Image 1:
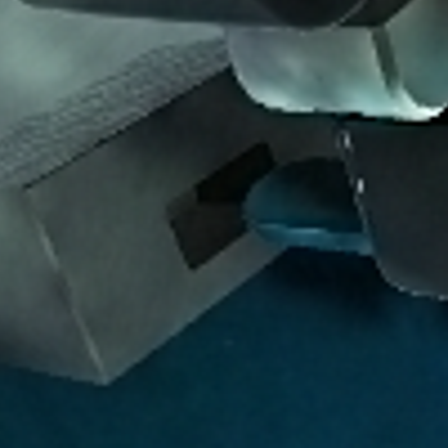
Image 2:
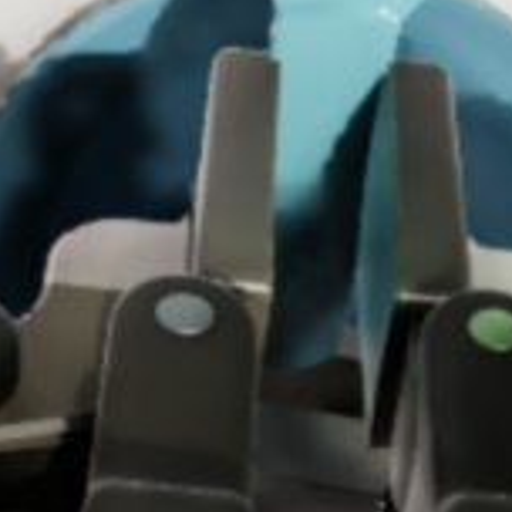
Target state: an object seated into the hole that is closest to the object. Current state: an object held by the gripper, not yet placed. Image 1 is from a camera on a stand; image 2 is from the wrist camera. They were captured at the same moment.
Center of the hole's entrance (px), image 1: (229, 203)
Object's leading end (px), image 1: (257, 195)
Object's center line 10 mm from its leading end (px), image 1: (321, 200)
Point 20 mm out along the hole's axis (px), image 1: (353, 203)
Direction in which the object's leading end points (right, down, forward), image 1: [-0.74, 0.04, 0.67]
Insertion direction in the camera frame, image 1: [-0.70, 0.12, 0.70]
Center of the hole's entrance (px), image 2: (299, 378)
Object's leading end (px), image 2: (284, 362)
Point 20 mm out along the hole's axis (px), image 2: (318, 280)
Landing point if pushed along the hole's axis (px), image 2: (282, 375)
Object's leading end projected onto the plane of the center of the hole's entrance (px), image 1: (240, 195)
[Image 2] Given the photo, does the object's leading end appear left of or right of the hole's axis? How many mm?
Left, 2.2 mm
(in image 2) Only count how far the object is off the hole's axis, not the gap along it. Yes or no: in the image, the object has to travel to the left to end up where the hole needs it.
No
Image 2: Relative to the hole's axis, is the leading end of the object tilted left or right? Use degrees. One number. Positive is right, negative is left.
+1
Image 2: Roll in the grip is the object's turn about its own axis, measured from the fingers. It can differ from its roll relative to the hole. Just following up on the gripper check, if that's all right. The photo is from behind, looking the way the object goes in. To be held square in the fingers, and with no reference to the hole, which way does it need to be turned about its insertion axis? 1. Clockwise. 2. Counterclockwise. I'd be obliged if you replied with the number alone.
1
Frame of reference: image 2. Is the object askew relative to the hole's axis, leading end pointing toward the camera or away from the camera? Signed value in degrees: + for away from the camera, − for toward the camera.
-6
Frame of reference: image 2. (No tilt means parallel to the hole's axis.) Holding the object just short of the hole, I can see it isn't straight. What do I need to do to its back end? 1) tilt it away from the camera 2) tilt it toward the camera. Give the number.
2
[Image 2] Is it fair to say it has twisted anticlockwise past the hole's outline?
Yes
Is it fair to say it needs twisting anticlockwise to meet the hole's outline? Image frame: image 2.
No
